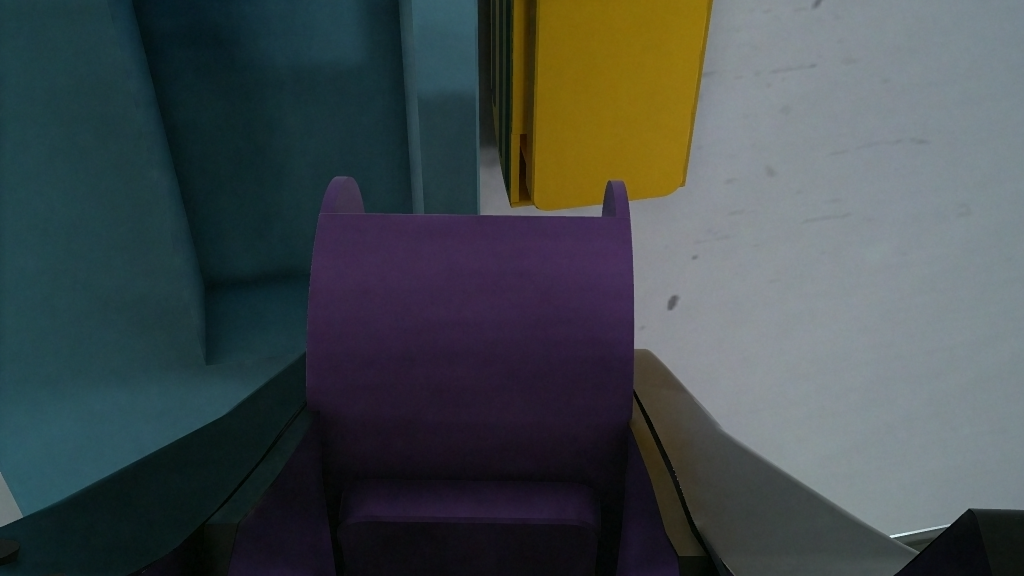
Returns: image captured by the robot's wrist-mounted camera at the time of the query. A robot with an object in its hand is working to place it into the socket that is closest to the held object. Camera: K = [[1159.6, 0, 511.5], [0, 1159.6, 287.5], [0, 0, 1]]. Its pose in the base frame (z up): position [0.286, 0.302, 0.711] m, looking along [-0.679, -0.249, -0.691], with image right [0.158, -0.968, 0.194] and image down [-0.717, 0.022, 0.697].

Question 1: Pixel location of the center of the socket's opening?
(294,189)
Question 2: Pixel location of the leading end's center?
(484,306)
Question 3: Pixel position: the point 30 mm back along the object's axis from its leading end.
(475,492)
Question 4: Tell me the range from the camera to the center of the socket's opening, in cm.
16.6 cm
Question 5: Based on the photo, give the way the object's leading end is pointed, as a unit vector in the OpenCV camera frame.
[0.02, -0.70, 0.72]
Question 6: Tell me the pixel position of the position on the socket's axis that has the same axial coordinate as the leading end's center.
(305,301)
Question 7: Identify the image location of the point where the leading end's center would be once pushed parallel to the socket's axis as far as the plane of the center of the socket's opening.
(457,198)
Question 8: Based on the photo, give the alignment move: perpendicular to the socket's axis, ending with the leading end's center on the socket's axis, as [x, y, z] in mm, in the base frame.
[1.6, 23.6, 0.0]
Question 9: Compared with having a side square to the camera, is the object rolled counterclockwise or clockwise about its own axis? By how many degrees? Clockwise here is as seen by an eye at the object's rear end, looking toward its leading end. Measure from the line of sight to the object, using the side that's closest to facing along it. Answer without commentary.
counterclockwise, 3°
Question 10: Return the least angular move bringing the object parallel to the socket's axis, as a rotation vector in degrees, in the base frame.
[12, 1, 0]
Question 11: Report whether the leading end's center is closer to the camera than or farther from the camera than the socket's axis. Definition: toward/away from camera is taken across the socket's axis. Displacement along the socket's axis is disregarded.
farther
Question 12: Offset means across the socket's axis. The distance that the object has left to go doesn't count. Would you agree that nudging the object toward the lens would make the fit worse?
No
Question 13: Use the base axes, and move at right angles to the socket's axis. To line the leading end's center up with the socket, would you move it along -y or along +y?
+y
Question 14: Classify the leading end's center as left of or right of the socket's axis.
right
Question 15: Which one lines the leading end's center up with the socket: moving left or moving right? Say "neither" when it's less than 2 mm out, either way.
left
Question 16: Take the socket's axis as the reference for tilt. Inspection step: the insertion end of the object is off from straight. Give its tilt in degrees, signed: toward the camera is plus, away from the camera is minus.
-2°
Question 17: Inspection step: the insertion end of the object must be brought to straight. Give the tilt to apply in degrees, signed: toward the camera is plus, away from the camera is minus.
2°
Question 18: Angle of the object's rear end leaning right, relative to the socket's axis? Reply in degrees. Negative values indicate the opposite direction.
-12
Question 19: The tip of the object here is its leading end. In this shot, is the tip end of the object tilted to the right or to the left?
It's tilted to the right.
